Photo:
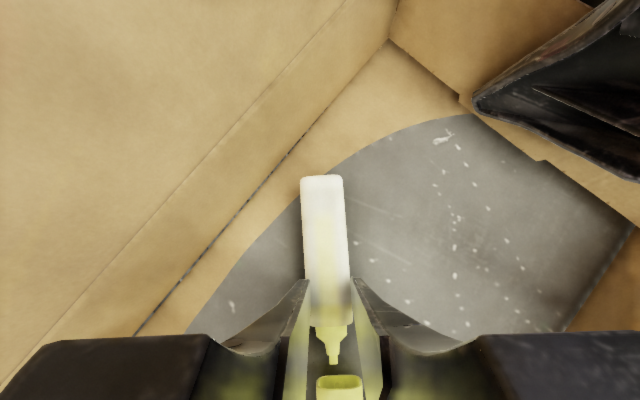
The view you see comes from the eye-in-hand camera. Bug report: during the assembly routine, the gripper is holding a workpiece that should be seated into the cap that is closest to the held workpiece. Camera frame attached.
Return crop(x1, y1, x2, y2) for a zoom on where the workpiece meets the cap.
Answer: crop(270, 270, 400, 400)
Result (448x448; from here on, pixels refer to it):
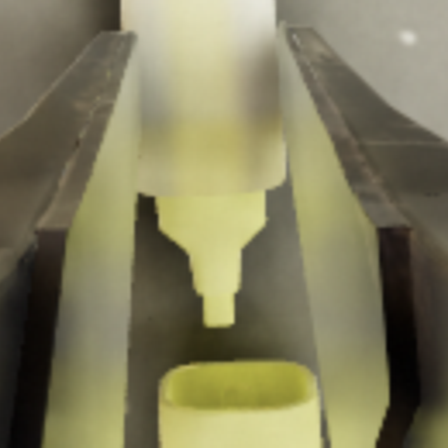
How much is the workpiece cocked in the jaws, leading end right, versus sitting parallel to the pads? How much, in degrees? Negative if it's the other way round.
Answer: 1
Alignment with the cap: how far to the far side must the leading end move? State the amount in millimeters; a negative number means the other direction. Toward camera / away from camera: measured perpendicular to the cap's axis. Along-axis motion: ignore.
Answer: -2
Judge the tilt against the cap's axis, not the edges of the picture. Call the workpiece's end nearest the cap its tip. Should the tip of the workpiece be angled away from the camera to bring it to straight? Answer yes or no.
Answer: no
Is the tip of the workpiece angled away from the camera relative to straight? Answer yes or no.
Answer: yes
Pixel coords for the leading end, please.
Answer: (219, 323)
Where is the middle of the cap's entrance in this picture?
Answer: (237, 385)
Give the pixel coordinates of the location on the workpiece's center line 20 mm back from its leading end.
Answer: (210, 192)
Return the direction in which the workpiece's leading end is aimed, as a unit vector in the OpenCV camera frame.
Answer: [0.07, 1.00, -0.01]
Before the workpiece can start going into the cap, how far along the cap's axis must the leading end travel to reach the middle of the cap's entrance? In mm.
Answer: 8 mm
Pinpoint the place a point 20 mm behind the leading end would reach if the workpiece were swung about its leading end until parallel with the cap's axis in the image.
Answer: (211, 185)
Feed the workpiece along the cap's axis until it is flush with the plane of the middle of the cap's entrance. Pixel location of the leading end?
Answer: (222, 379)
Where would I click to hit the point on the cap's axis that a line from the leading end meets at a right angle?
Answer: (233, 328)
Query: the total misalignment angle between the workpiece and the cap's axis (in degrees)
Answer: 9
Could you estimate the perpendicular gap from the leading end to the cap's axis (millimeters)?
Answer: 3
